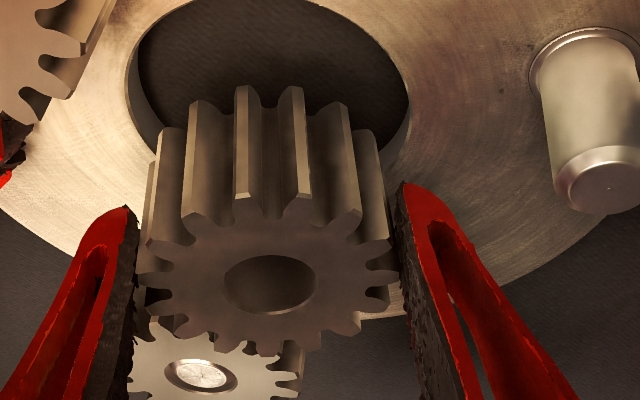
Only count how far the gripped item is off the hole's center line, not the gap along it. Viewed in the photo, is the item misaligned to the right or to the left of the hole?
Right
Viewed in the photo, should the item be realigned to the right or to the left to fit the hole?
Left
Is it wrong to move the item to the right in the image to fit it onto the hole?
Yes
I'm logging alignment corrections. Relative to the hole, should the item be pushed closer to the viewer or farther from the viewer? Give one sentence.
It should be pushed closer to the viewer.
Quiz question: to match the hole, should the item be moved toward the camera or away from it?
Toward it
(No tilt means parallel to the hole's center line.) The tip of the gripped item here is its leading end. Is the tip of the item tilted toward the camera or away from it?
away
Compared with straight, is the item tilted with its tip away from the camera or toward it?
It's tilted with its tip away from the camera.
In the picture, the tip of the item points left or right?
left
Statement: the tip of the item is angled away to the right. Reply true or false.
false
